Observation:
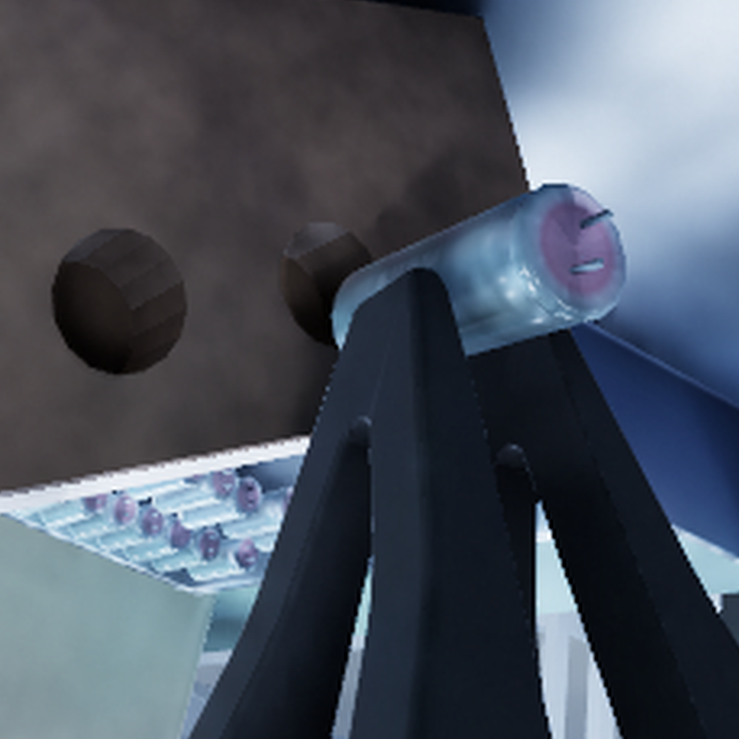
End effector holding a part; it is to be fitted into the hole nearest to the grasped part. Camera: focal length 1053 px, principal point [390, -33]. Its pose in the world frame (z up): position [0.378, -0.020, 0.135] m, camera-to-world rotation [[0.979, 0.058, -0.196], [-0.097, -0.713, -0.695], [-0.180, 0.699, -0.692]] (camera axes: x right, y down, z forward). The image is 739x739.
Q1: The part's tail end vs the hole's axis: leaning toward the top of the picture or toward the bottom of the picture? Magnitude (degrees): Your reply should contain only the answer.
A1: Down, 1°
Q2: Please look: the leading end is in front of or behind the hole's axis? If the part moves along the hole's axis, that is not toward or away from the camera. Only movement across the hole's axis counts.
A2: In front
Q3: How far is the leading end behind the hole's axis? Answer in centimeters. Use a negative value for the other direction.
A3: -0.44
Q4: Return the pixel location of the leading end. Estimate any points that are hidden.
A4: [376, 322]
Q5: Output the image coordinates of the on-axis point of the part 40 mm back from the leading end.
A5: [574, 248]
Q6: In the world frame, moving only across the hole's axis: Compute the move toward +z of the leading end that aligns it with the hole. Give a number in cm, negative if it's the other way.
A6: -0.80
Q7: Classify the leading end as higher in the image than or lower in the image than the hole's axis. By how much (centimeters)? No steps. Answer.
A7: Lower, 0.68 cm
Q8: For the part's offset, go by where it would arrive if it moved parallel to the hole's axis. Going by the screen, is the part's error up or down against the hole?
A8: The error is down on the screen.
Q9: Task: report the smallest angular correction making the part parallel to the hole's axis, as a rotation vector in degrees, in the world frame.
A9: [-5, 5, -7]
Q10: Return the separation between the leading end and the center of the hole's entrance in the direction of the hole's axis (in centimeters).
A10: 1.04 cm
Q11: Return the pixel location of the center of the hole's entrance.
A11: [332, 283]
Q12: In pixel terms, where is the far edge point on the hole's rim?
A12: [376, 265]
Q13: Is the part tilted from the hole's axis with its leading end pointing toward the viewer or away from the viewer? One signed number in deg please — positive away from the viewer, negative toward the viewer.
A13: 10
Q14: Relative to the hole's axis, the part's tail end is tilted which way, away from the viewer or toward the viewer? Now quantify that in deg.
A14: Toward, 10°
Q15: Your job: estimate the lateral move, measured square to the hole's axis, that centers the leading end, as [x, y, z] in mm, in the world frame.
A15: [-1.0, 1.0, -8.0]
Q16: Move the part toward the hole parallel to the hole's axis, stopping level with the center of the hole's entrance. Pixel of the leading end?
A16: [328, 342]
